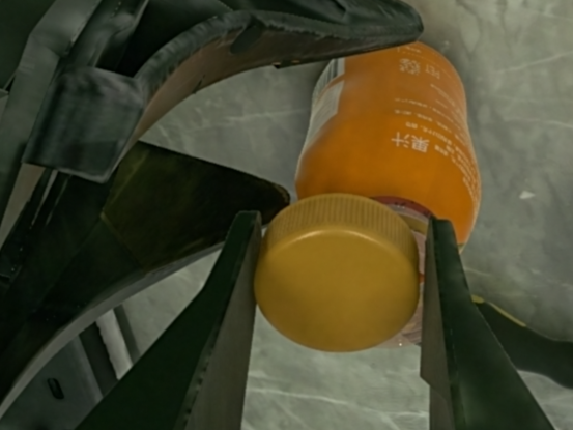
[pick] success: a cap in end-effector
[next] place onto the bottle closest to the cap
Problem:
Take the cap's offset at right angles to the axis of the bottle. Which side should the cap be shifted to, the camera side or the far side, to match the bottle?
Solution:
The far side, 22.2 mm.
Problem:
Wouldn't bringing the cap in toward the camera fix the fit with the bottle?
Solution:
No
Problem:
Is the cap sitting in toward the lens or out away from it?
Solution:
in
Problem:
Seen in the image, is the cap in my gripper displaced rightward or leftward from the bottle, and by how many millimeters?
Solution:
Leftward, 12.9 mm
